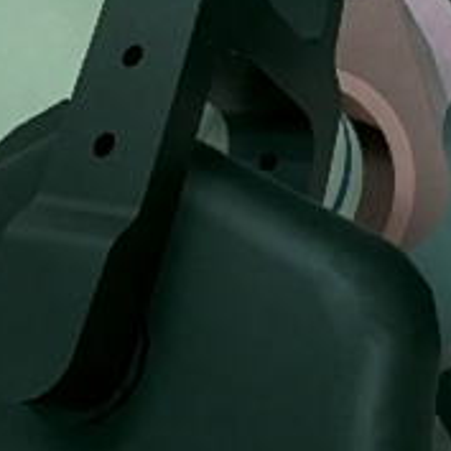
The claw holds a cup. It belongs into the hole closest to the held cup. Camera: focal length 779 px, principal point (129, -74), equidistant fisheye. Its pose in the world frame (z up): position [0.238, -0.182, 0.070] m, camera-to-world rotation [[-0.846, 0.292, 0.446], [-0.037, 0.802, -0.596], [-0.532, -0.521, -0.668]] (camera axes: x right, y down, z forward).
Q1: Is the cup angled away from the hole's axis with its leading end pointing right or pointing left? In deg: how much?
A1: 1° right
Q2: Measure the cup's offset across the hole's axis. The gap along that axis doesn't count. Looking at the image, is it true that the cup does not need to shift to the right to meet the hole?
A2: No
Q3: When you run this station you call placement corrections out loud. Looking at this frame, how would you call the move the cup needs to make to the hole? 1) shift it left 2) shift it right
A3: 2
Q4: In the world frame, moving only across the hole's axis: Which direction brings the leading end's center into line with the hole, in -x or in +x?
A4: -x
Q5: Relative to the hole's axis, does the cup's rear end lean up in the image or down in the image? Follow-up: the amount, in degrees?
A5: 1° up
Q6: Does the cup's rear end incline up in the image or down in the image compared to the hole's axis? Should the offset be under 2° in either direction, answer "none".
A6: none
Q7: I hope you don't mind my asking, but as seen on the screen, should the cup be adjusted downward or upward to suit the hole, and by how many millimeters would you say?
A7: Downward, 1.0 mm
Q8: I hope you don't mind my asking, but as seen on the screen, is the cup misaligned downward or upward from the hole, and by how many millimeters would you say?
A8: Upward, 1.0 mm
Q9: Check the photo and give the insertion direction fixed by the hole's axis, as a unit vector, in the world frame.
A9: [0.00, 0.00, -1.00]
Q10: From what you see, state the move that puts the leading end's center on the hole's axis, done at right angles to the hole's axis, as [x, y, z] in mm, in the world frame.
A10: [-2.3, 0.9, 0.0]
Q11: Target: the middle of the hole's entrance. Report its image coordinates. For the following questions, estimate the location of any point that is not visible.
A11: (277, 191)
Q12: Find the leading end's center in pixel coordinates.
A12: (260, 184)
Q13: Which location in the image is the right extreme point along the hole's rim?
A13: (393, 163)
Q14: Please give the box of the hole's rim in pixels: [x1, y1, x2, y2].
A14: [172, 81, 394, 309]
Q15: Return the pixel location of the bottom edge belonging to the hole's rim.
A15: (286, 308)
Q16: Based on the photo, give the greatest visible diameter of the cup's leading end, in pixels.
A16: 215
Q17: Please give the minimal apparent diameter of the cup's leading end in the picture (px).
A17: 184
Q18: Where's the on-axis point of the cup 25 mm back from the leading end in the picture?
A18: (210, 153)
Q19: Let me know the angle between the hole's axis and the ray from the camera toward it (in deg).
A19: 27
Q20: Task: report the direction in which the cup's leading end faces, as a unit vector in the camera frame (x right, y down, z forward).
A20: [0.55, 0.52, 0.65]
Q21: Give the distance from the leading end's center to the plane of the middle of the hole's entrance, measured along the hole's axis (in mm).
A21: 5.2
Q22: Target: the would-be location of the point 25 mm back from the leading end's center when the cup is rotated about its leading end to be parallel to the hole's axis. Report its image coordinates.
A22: (213, 153)
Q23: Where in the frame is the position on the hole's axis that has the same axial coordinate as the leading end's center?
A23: (269, 186)
